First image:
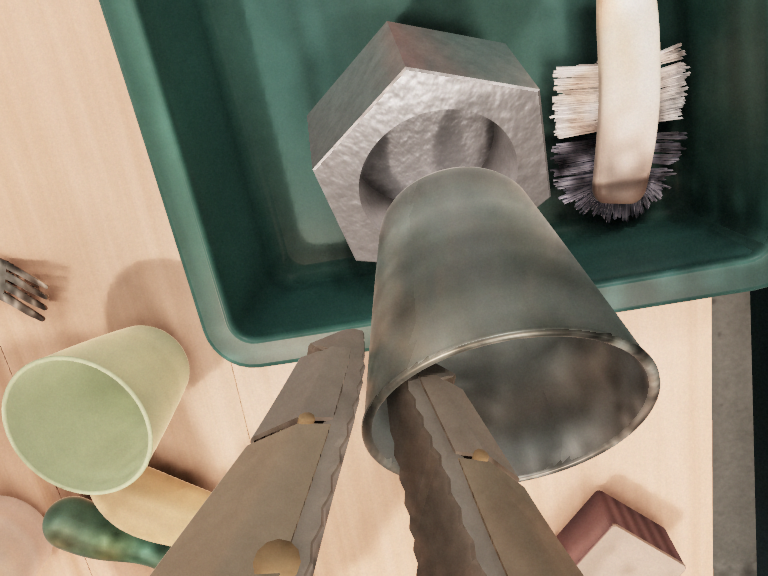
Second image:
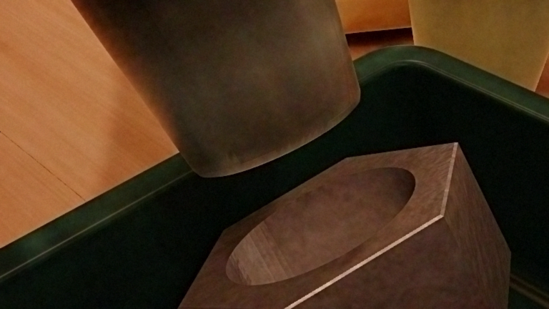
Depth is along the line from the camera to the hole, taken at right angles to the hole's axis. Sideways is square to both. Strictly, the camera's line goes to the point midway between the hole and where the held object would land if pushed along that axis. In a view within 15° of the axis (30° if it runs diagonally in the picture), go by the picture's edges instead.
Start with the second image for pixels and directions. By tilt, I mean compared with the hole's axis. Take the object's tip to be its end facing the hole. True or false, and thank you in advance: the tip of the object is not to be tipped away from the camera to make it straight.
False
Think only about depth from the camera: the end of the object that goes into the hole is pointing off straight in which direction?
Toward the camera
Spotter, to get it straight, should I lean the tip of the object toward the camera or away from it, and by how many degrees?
Away from the camera, 3°
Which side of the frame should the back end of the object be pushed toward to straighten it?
Left
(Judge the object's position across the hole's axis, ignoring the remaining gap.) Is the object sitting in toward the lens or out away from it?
in
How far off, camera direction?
2.4 mm too close to the camera.
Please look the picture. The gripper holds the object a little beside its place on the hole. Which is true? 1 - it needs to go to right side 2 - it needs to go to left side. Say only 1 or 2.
2
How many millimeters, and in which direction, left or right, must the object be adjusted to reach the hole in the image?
2.0 mm, left
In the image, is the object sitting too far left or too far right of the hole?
Right
